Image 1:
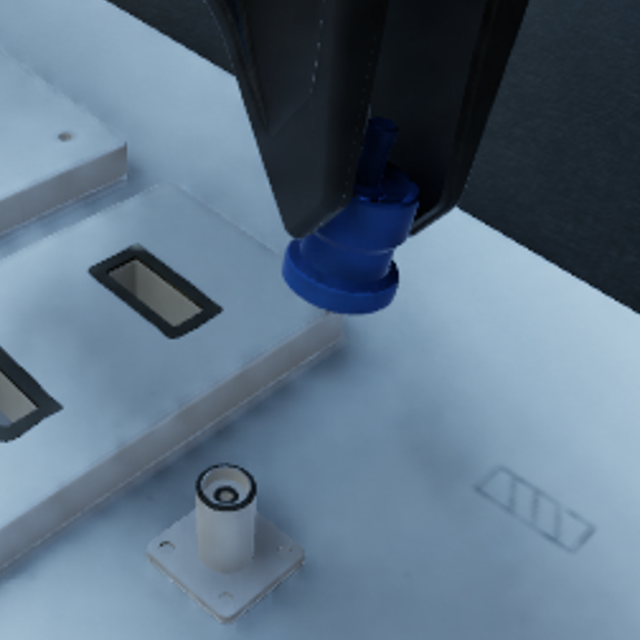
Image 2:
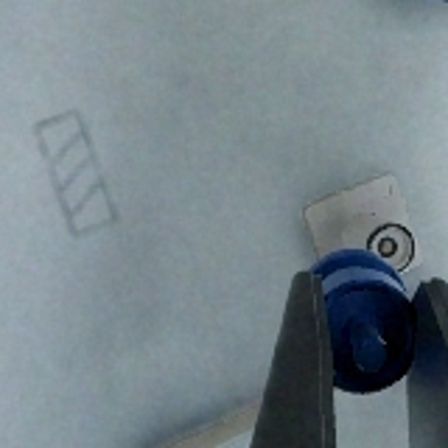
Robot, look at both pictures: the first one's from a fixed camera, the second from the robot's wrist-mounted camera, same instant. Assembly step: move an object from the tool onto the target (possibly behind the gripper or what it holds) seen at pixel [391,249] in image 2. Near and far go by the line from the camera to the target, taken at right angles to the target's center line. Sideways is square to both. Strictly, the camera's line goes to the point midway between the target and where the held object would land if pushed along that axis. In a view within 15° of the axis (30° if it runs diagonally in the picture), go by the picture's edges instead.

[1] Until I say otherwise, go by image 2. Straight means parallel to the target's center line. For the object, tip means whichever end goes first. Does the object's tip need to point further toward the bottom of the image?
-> Yes
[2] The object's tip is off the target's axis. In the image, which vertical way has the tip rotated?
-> Up
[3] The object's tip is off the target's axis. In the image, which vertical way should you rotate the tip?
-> Down
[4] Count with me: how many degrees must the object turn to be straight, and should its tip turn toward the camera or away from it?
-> 7 degrees, toward the camera.
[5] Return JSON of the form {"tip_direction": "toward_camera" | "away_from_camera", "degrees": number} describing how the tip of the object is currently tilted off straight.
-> {"tip_direction": "away_from_camera", "degrees": 7}
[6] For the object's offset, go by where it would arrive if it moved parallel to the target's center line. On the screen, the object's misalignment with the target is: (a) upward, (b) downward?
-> (b) downward
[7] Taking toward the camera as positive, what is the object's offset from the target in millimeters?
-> 12 mm
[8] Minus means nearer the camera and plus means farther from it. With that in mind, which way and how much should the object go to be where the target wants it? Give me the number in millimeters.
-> +12 mm
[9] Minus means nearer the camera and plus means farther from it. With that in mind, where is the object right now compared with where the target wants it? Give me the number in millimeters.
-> -12 mm
